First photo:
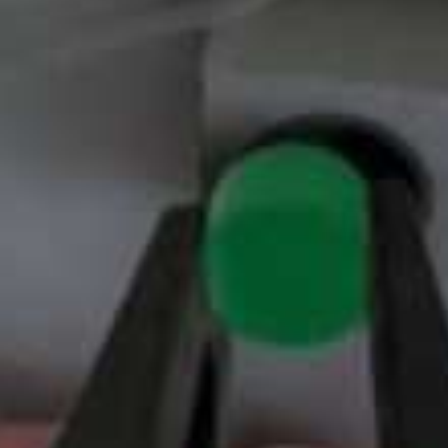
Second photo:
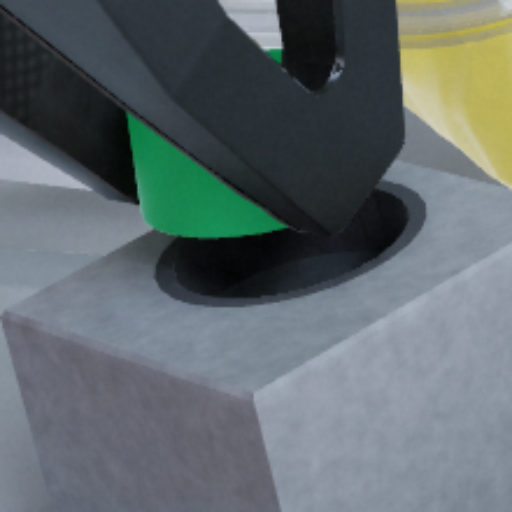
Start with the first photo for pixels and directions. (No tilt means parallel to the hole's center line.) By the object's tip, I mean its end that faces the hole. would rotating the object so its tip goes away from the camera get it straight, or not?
no
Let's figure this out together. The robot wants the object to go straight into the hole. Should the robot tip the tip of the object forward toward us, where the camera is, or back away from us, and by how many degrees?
Forward toward us, 7 degrees.
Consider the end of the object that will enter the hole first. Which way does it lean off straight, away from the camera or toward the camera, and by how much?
Away from the camera, 7°
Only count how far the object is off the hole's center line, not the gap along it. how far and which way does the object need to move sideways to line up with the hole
4.5 mm right
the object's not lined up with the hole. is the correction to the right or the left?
to the right
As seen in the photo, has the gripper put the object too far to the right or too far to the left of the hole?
It has put it too far to the left.
